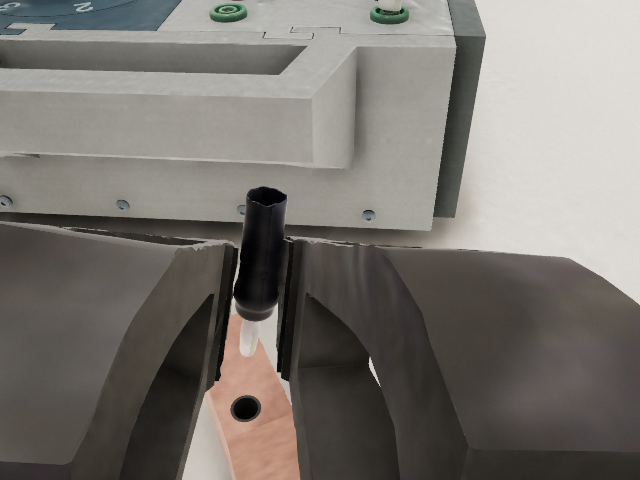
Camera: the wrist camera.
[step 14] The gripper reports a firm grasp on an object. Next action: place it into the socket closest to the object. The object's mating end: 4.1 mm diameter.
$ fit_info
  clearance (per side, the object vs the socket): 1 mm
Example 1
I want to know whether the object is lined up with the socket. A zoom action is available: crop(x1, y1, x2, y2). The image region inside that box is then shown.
crop(110, 230, 360, 480)
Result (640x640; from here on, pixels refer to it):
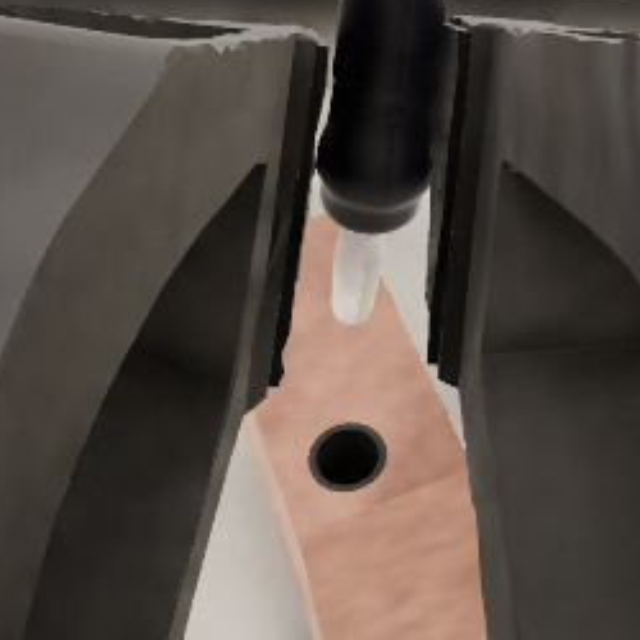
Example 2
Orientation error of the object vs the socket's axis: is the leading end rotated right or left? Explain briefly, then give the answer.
Leading end at (351, 313)
30 mm back along its center line: (378, 57)
If it were straight, that would be at (310, 56)
The difference has a component of 66.6 px right
At about 13.62 px/mm, that's 66.6 / 13.62 = 4.9 mm
Its upper end leans asin(4.9 / 30) = 9° that way, so its leading end points left
=> Left
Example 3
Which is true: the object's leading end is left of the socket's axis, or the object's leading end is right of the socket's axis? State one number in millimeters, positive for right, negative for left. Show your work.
Leading end at (351, 313), socket at (347, 456)
Gap along the axis ≈ 21.3 mm
Pushed straight in, it lands at (373, 453)
Its miss has a component of 26.4 px right
Scale that way ≈ 10.52 px/mm
Offset = 26.4 / 10.52 = 2.5 mm
=> 2.5
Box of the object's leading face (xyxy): [330, 297, 372, 330]
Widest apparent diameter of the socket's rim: 65 px
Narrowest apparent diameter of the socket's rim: 55 px
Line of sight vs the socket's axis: 34°
